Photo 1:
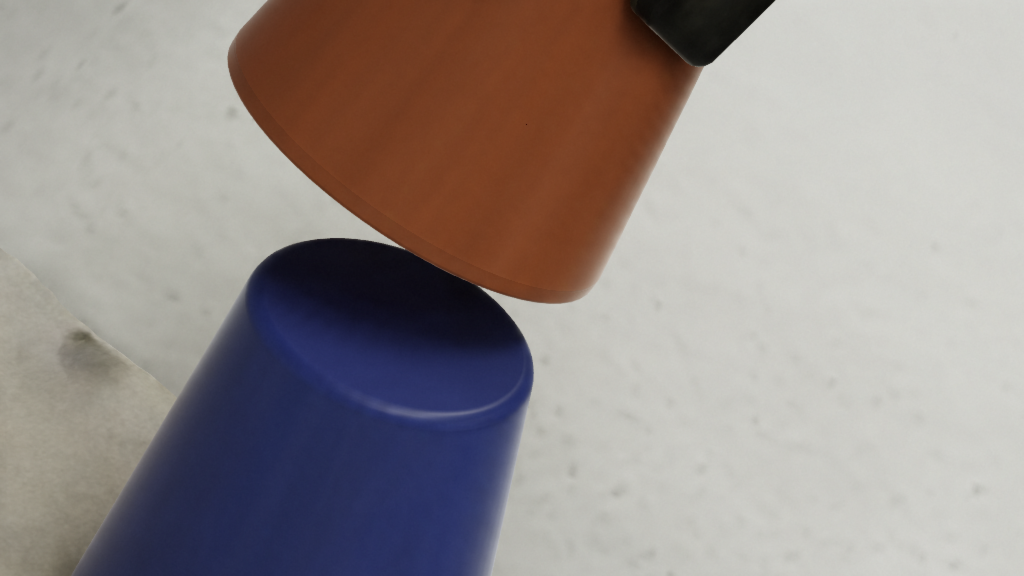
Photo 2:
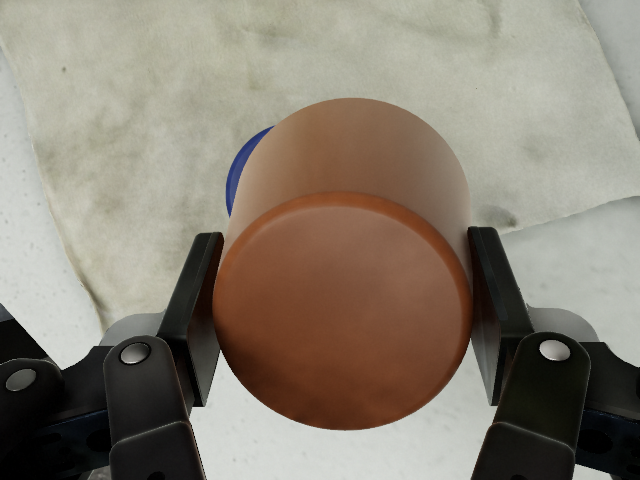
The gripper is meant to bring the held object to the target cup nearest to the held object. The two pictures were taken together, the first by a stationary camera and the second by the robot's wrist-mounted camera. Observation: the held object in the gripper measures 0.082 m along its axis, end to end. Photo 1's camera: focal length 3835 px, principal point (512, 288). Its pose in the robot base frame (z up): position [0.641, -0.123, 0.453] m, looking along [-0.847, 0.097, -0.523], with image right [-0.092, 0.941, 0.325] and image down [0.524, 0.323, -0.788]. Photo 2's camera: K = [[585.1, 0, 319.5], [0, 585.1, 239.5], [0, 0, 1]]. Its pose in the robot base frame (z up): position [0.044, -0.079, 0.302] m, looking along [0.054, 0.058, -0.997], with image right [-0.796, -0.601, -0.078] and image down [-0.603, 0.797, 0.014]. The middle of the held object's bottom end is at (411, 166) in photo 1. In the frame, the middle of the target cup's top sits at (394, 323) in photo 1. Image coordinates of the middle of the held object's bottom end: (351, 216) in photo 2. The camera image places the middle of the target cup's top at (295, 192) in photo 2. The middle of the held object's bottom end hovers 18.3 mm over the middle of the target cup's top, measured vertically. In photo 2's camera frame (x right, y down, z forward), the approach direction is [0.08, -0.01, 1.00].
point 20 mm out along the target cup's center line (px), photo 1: (429, 233)
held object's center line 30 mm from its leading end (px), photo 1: (503, 34)
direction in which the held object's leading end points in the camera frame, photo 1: [-0.55, 0.77, 0.33]
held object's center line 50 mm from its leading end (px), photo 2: (345, 268)
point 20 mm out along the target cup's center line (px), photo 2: (288, 188)
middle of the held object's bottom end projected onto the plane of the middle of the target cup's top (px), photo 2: (352, 217)
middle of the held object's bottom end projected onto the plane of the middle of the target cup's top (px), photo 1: (380, 247)
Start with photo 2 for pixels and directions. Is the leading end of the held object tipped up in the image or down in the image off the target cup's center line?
up
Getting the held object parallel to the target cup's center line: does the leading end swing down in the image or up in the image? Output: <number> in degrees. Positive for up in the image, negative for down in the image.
-17
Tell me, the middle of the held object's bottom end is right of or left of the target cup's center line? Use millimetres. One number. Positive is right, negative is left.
+21.2
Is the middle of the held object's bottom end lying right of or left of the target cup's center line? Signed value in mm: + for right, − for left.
+21.2
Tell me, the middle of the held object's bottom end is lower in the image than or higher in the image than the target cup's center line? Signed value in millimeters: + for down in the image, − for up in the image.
+9.2
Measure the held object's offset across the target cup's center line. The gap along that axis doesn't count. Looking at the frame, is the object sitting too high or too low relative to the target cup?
Too low
